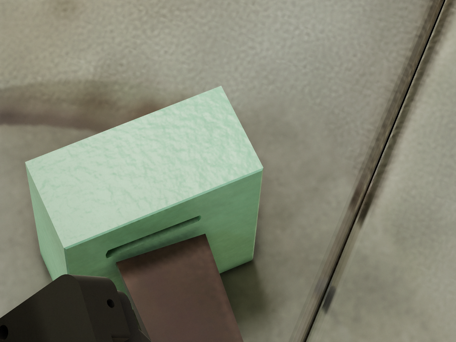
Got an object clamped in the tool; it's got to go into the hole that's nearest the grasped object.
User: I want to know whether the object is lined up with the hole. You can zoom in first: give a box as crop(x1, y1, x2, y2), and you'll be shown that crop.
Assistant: crop(80, 170, 240, 330)
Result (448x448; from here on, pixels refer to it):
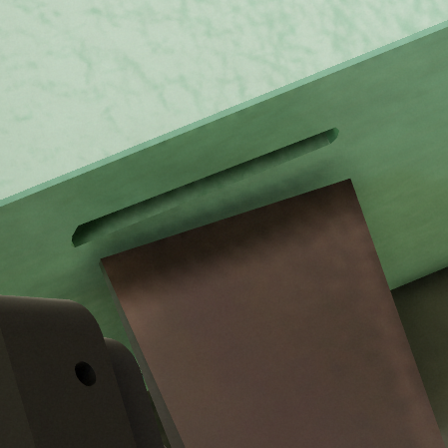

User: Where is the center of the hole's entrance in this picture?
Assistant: [205, 184]

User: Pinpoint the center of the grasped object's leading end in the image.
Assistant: [225, 219]

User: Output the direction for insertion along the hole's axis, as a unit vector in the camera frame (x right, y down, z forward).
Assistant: [-0.42, -0.83, 0.38]

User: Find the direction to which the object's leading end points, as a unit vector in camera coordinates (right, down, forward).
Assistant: [-0.35, -0.87, 0.34]

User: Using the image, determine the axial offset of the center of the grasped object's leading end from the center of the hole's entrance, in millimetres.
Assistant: 2 mm

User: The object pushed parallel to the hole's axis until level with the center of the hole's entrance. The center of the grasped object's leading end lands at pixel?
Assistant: [216, 201]

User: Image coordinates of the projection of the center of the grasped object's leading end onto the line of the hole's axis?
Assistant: [214, 202]

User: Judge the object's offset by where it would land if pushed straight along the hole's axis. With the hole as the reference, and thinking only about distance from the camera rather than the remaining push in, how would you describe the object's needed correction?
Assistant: Closer to the camera

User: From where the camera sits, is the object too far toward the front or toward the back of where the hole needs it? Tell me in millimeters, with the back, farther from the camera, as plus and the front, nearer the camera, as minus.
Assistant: +6 mm

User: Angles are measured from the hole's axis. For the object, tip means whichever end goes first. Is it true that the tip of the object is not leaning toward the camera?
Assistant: No

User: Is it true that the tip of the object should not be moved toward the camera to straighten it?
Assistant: Yes
